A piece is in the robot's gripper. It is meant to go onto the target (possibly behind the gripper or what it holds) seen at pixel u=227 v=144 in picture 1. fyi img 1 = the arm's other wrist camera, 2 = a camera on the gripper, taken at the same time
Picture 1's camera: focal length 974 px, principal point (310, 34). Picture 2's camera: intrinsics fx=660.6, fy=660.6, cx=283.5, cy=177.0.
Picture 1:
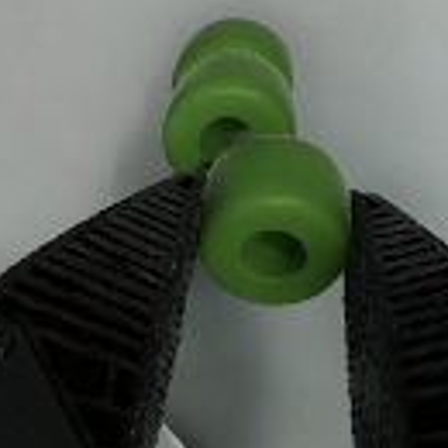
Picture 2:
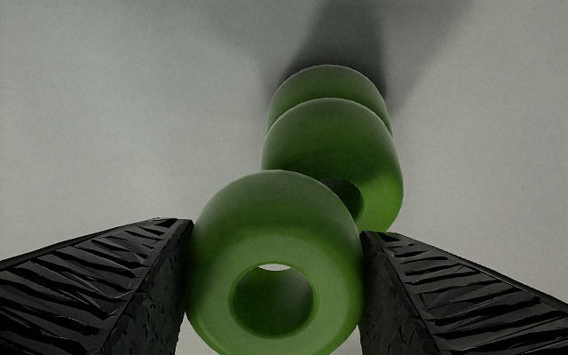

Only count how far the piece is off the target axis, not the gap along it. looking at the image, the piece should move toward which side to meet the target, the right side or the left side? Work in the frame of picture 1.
the left side
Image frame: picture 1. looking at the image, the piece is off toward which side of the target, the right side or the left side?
the right side
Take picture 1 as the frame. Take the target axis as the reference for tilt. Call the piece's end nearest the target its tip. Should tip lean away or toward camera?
away
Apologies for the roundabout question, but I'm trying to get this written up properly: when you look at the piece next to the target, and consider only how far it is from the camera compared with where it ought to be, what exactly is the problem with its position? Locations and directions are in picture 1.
It's too far from the camera
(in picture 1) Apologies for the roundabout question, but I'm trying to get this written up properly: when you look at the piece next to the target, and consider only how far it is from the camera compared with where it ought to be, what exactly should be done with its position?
Move it closer to the camera
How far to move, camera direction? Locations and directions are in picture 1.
1.4 mm toward the camera.
